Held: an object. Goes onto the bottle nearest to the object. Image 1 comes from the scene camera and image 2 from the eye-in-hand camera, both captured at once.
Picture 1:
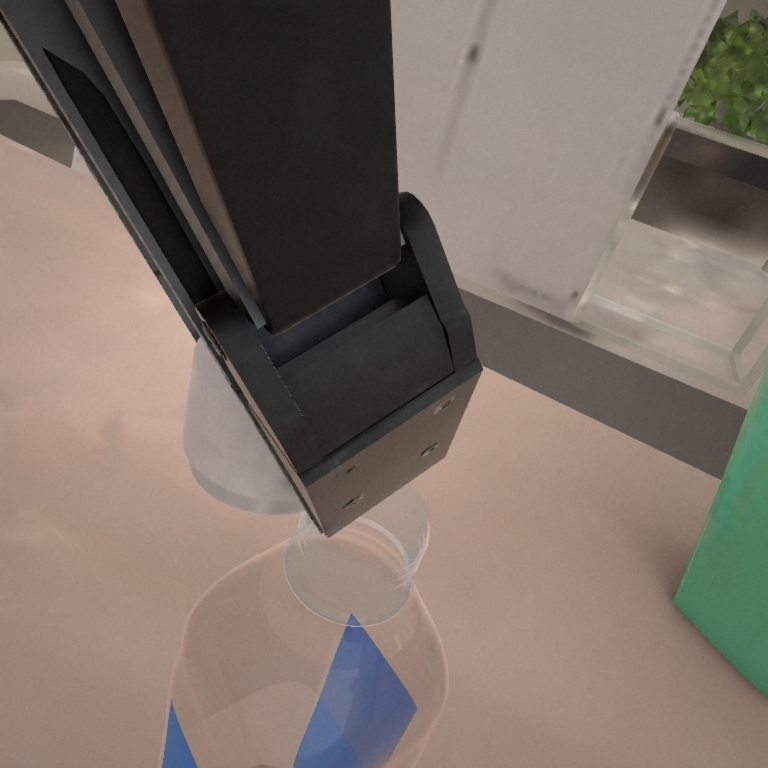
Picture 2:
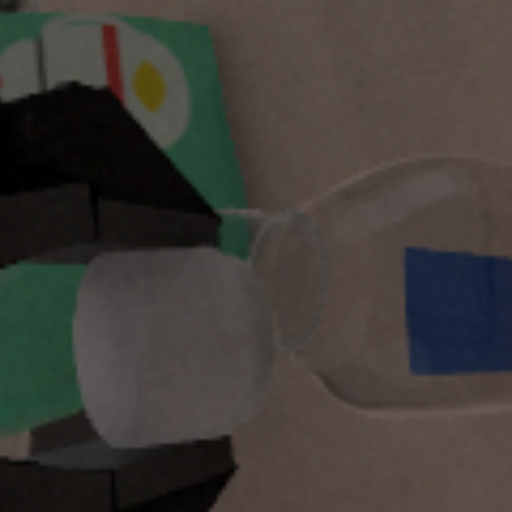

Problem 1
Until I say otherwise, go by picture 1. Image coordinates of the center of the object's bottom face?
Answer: (266, 464)

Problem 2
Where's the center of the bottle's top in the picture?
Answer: (368, 514)

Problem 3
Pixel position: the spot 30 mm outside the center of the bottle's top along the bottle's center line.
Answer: (410, 398)

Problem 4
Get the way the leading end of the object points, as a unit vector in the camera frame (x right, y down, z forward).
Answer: [-0.25, 0.85, 0.46]

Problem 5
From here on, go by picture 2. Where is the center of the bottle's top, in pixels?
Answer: (216, 277)

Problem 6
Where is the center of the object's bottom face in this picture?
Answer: (232, 339)

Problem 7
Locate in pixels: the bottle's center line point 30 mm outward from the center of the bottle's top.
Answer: (74, 269)

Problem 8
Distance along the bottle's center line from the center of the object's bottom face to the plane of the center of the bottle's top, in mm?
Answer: 7.3 mm

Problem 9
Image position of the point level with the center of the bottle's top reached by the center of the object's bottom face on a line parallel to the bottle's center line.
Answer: (266, 339)

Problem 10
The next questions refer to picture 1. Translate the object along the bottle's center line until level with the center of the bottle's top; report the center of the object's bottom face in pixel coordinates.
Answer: (260, 491)

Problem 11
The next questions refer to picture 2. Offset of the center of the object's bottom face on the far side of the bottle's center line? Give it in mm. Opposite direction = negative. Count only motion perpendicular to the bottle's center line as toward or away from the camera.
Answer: -19.5

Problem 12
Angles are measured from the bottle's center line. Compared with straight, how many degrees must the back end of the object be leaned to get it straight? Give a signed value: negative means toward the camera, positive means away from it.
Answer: -2°

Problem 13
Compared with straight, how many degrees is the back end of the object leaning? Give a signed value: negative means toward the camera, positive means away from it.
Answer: +2°

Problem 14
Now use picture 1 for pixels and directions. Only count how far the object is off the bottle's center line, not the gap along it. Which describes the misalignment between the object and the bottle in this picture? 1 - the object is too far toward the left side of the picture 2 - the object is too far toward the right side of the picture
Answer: 1

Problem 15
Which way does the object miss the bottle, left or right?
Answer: left

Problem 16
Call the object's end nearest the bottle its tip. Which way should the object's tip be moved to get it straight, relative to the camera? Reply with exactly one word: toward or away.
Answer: away

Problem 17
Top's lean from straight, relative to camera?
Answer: 5° away from the camera.
